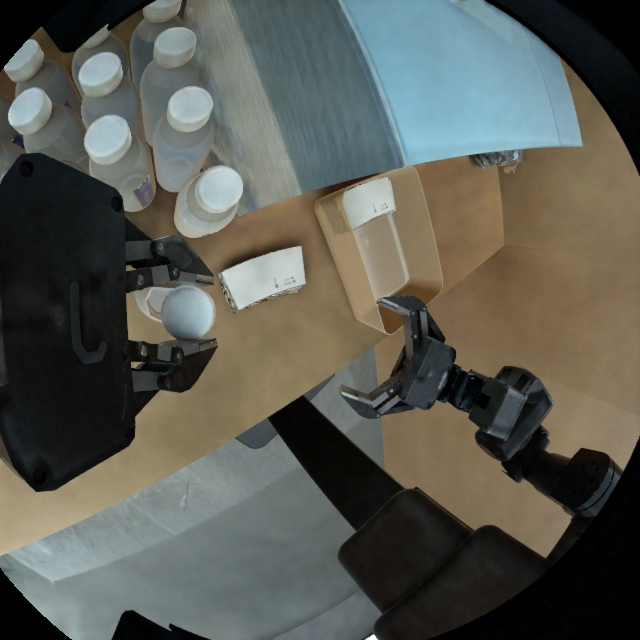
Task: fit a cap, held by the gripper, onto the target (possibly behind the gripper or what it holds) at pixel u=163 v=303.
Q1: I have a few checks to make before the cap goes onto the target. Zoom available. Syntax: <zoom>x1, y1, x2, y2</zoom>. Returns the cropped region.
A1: <zoom>120, 250, 260, 390</zoom>
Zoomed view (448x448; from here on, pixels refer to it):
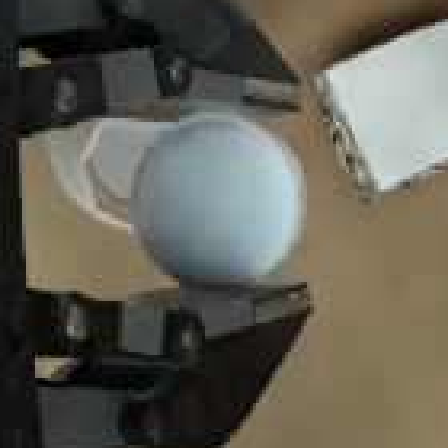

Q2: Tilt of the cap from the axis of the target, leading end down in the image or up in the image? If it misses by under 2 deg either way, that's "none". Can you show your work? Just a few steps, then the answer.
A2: Leading end at (225, 201)
10 mm back along its center line: (218, 201)
If it were straight, that would be at (229, 213)
The difference has a component of 12.6 px up in the image
At about 5.34 px/mm, that's 12.6 / 5.34 = 2.4 mm
Its rear end leans asin(2.4 / 10) = 14° that way, so its leading end points down in the image
=> Down

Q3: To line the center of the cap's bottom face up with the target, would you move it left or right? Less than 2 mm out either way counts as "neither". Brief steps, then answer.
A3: Leading end at (225, 201), target at (139, 171)
Gap along the axis ≈ 17.6 mm
Pushed straight on, it lands at (218, 183)
Its miss has a component of 77.4 px right
Scale that way ≈ 4.6 px/mm
Offset = 77.4 / 4.6 = 16.8 mm
=> Left

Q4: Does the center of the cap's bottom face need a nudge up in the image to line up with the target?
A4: Yes

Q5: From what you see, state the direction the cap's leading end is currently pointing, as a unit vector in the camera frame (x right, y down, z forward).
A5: [-0.33, -0.03, 0.94]

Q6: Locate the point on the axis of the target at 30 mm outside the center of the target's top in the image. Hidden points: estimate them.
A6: (137, 203)

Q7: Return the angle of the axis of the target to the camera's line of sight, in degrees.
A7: 11 deg
